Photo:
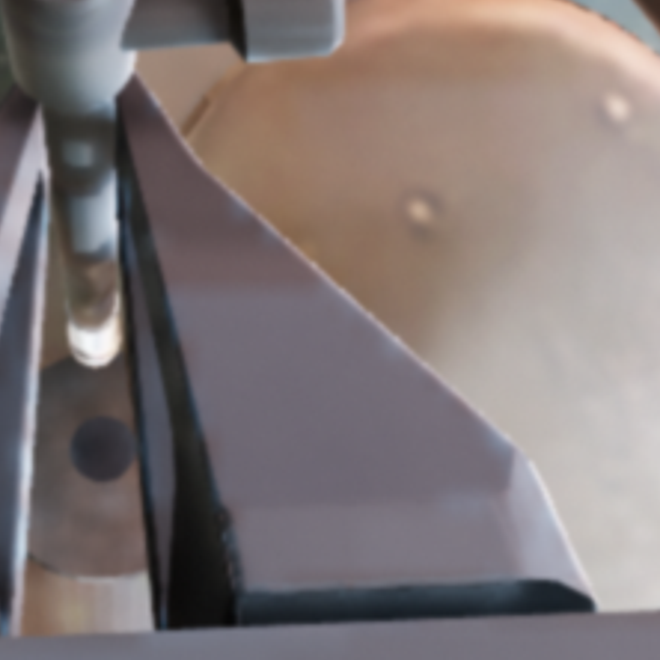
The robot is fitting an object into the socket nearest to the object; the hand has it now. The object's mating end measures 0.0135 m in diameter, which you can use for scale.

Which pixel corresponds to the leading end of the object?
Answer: (94, 339)

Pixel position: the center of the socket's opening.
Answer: (102, 447)

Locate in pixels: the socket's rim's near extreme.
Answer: (104, 481)

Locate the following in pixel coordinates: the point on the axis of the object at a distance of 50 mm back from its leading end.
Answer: (89, 274)

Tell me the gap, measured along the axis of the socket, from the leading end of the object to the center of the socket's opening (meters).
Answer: 0.029 m

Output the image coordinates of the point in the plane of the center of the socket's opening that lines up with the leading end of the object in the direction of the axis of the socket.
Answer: (98, 421)

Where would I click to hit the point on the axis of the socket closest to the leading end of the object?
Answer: (98, 363)

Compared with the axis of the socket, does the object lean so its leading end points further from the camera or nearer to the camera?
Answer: further

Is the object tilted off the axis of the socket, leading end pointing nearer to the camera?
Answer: no

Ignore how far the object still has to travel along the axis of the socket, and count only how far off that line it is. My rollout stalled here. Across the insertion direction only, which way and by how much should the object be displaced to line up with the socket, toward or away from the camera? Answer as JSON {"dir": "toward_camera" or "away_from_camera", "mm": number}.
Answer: {"dir": "toward_camera", "mm": 7}
